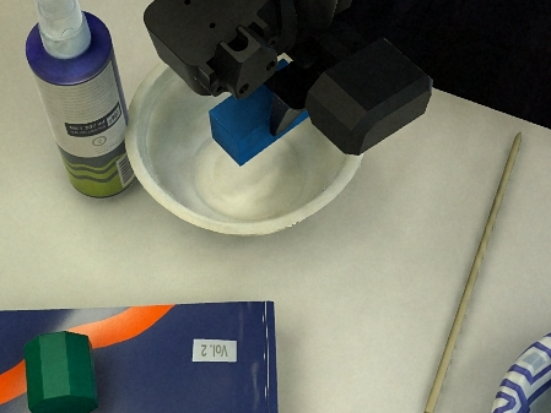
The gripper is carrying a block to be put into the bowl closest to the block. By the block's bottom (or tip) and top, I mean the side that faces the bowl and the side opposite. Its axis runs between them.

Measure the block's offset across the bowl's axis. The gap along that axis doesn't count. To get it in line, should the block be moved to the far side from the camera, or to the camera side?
To the far side from the camera, 1.7 mm.
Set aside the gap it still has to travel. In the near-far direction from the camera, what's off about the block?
It's too near the camera.
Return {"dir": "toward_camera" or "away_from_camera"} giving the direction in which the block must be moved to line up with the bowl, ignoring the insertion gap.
{"dir": "away_from_camera"}
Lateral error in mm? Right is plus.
11.2 mm
